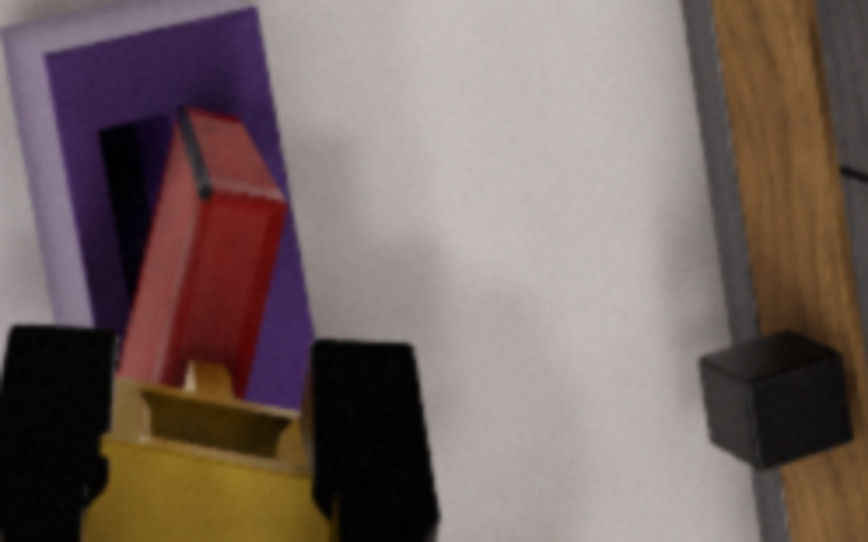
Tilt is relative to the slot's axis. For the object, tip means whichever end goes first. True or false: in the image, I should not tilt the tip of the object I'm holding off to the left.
False
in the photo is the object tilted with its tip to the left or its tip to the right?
right
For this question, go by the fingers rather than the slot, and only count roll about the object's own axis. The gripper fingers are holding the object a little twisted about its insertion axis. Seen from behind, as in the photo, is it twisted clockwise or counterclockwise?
Clockwise
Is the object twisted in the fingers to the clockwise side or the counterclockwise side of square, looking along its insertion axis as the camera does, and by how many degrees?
the clockwise side, 8 degrees
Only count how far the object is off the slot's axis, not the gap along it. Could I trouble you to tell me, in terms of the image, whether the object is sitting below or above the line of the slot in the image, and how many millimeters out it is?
Above, 2.3 mm
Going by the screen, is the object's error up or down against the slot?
The error is up on the screen.
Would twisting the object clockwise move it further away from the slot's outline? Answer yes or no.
Yes
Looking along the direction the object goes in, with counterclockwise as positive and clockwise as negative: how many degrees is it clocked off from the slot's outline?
-24°
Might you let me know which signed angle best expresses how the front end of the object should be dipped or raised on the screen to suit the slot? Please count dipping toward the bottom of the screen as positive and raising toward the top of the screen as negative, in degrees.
-2°
